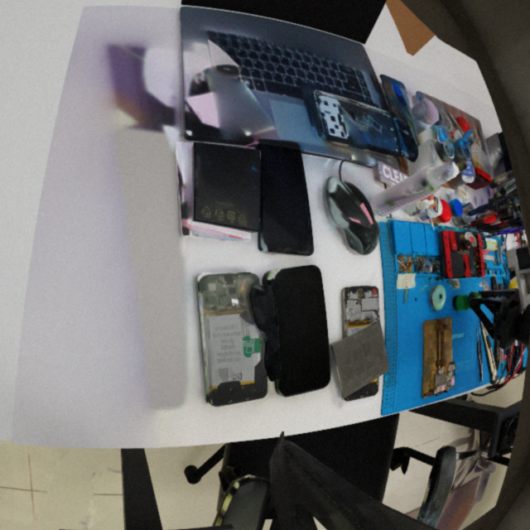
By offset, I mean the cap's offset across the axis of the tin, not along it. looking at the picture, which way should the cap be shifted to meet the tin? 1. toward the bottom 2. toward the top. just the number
1
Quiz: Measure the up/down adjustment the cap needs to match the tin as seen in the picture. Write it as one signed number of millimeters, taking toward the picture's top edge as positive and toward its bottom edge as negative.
-2.8 mm
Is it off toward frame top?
Yes
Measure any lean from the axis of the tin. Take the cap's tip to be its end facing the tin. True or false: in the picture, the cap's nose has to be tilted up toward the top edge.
False
